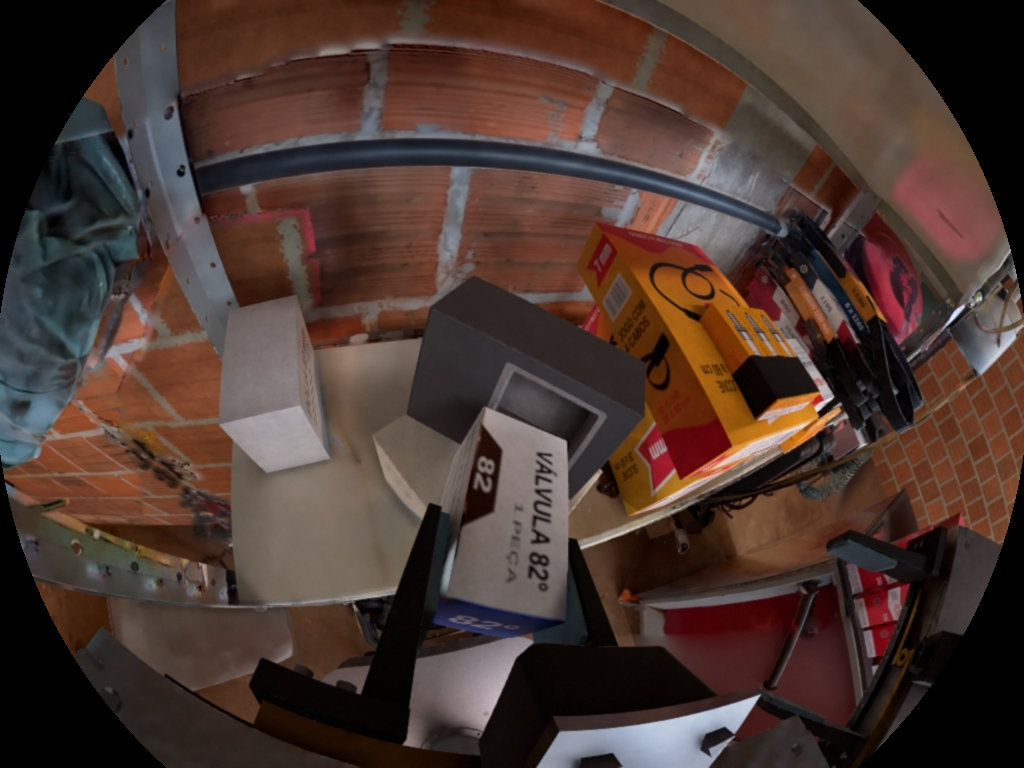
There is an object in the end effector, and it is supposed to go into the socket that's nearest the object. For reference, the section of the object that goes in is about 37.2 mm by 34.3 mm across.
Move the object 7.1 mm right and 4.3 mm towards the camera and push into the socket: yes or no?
No. Tilt the object's back end 14° left, pivoting on its leading end. Turn it 7° counterclockwise, as seen from its back end. Then make that move, and slide it straight in.
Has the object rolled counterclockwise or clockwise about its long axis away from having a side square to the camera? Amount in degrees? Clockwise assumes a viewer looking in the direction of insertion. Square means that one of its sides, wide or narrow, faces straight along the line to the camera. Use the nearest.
22° clockwise
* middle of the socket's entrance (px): (538, 424)
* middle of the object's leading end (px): (509, 449)
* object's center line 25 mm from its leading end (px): (503, 501)
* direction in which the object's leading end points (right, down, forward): [0.08, -0.63, 0.78]
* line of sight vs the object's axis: 50°
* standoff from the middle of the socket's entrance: 16.0 mm
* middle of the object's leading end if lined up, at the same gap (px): (528, 450)
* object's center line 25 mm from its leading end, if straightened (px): (486, 495)
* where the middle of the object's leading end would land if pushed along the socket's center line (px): (521, 424)
